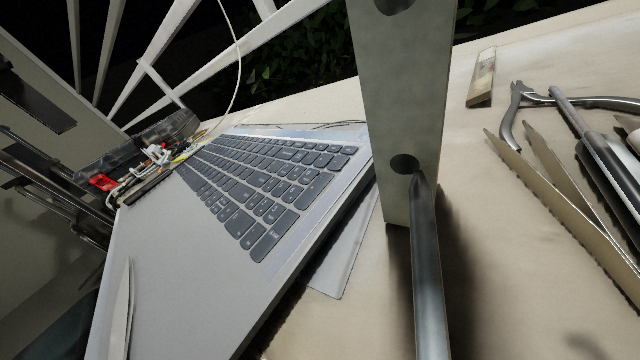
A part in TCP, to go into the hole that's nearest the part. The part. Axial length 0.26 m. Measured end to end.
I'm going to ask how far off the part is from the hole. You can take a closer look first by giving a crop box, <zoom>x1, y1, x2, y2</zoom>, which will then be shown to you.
<zoom>380, 150, 490, 260</zoom>
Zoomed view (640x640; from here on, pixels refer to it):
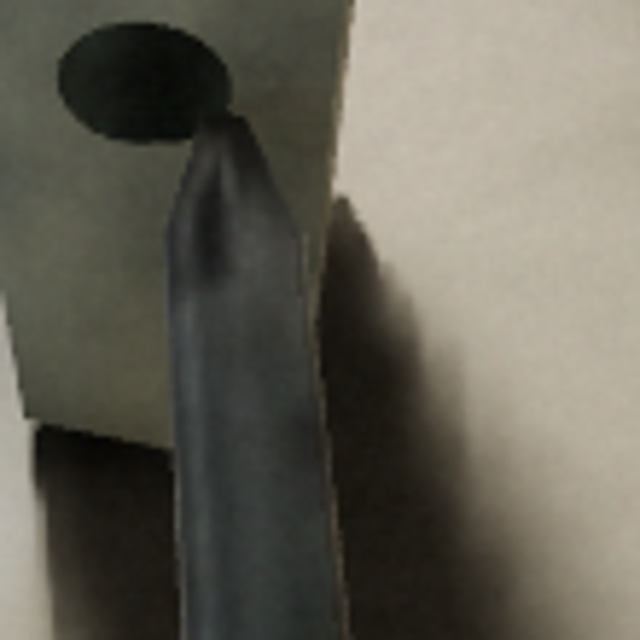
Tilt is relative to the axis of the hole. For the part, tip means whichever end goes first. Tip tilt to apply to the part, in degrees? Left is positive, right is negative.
-14°
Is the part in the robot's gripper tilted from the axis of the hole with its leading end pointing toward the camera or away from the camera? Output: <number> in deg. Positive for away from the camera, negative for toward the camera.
-15
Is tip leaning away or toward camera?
toward
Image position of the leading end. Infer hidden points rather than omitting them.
(221, 111)
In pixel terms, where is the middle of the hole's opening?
(141, 87)
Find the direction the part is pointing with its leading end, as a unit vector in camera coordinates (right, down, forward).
[0.15, -0.89, 0.44]
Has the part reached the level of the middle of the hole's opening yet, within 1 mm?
Yes
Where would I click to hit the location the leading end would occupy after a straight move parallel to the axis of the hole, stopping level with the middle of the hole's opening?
(223, 102)
